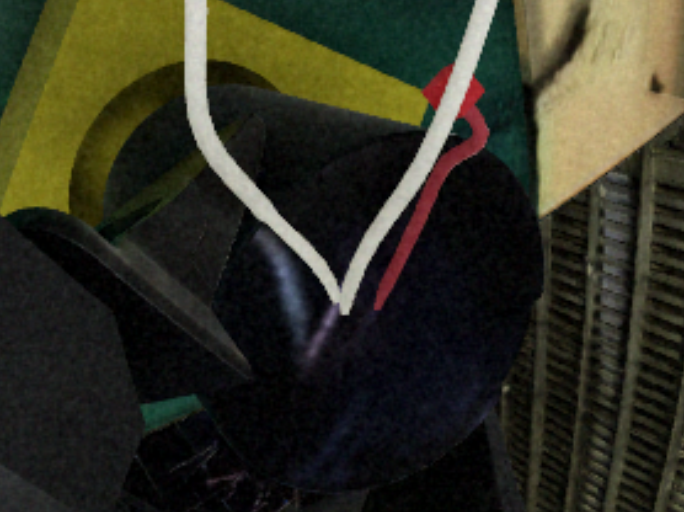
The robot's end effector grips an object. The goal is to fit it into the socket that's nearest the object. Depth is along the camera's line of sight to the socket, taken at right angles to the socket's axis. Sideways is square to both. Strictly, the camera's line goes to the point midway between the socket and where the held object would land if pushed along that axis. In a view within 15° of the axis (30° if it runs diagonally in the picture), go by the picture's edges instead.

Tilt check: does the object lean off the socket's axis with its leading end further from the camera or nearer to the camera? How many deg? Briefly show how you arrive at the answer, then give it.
If it were straight, the object would be seen about 33° from end-on
It's seen about 24° from end-on
Its tail end leans 33 - 24 = 9° nearer to the camera, so its leading end points further from the camera
=> further, 9°

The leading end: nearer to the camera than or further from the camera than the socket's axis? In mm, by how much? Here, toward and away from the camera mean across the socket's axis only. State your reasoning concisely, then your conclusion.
Leading end at (223, 206), socket at (196, 188)
Gap along the axis ≈ 9.0 mm
Pushed straight in, it lands at (210, 197)
Its miss has a component of 16.5 px further from the camera
Scale that way ≈ 2.69 px/mm
Offset = 16.5 / 2.69 = 6.1 mm
=> further, 6.1 mm

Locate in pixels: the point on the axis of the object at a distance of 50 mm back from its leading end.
(290, 254)

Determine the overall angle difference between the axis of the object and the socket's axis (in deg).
9°
